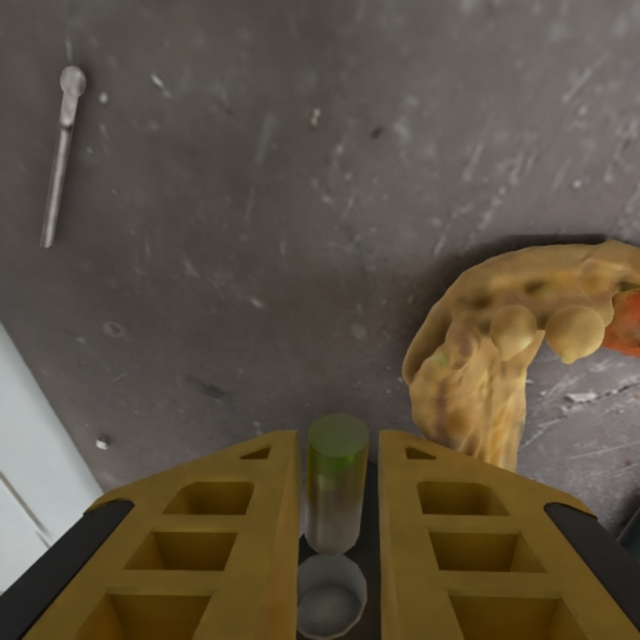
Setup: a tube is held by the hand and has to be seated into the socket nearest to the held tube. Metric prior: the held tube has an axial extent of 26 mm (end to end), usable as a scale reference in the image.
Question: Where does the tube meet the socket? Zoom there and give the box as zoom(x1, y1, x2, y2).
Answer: zoom(210, 300, 550, 640)
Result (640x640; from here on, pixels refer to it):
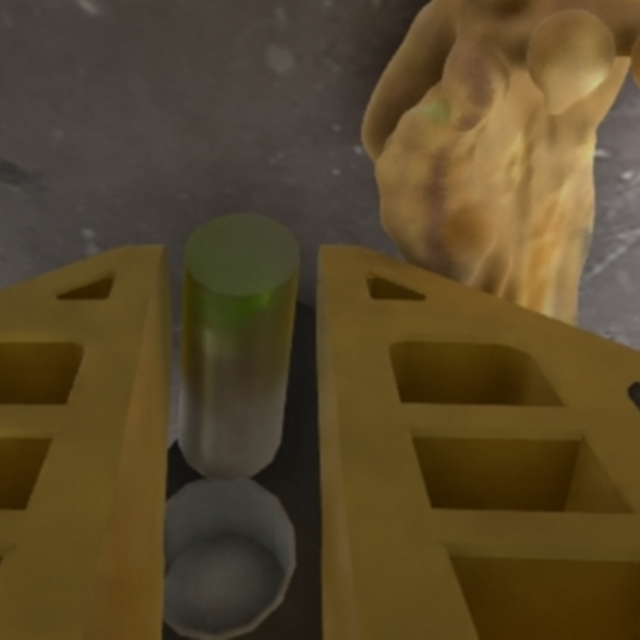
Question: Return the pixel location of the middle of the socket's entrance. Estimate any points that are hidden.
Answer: (218, 552)
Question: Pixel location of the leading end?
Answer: (229, 433)
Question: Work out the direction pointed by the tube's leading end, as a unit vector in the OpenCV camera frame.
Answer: [-0.03, 0.87, 0.49]
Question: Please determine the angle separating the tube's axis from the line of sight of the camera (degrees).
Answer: 38°
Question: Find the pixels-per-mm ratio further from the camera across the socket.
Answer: 9.2
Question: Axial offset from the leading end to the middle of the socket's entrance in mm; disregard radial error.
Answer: 11.1 mm
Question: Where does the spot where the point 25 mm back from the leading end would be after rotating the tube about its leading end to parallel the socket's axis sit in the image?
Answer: (215, 285)
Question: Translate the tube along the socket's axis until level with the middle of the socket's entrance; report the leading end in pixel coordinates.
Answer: (234, 486)
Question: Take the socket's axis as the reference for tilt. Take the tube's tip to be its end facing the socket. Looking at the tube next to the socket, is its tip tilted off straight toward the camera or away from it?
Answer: Its tip is tilted off toward the camera.
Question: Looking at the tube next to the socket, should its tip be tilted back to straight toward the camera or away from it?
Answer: Its tip should be tilted back away from the camera.
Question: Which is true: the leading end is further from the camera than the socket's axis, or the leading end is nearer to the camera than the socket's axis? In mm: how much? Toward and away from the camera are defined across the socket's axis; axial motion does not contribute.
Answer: further, 7.2 mm
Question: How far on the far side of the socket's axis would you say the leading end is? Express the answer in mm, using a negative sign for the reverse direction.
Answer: +7.2
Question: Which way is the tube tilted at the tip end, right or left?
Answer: Left
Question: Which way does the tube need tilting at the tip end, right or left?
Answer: Right
